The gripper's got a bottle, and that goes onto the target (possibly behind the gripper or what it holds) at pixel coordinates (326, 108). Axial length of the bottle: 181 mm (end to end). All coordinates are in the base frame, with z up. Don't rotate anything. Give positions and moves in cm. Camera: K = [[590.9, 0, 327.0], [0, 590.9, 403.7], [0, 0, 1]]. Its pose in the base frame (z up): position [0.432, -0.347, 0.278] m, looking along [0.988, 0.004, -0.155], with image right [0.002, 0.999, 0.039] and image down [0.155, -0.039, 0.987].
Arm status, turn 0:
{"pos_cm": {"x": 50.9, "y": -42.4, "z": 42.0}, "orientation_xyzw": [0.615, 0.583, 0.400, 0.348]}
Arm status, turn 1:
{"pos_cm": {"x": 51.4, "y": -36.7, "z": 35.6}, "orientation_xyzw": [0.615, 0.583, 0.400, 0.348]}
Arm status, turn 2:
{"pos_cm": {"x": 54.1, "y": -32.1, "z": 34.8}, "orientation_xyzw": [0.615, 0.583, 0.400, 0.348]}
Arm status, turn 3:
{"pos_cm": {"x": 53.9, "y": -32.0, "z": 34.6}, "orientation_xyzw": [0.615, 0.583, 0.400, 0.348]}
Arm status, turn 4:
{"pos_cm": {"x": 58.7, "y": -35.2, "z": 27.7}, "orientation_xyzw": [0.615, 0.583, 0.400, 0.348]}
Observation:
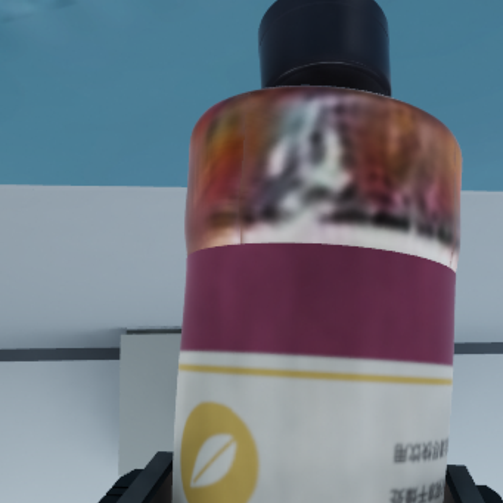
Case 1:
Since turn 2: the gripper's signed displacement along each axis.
{"x": 4.6, "y": -3.1, "z": -7.1}
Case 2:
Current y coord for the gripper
-35.2 cm
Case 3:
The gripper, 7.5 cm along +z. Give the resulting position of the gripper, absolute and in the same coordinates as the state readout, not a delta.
{"x": 58.7, "y": -35.2, "z": 35.2}
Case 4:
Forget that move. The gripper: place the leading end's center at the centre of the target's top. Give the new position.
{"x": 58.4, "y": -35.2, "z": 27.1}
